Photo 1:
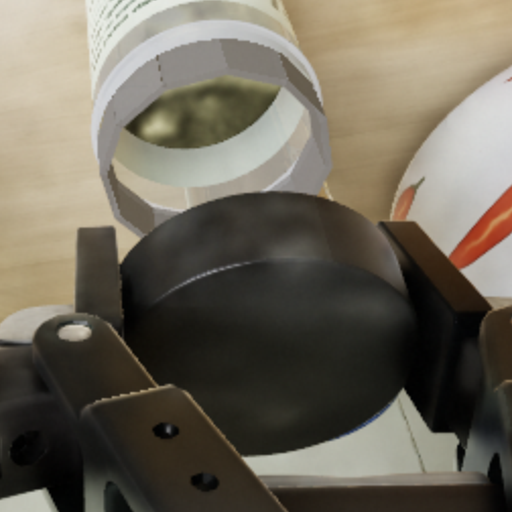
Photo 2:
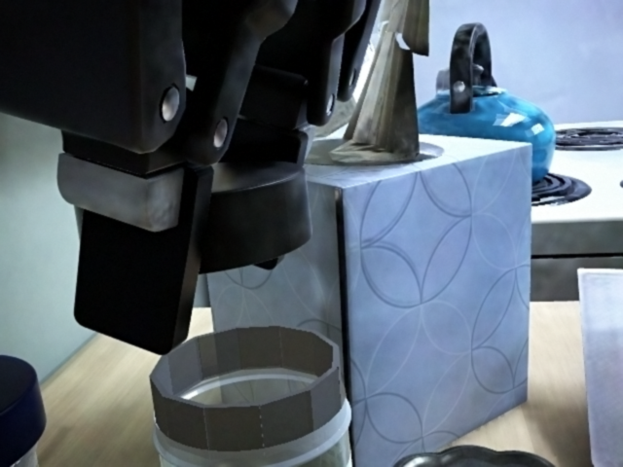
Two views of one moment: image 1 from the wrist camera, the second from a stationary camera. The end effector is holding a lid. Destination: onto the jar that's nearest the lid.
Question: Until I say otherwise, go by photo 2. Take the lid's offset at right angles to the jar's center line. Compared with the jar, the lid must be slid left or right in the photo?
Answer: Right
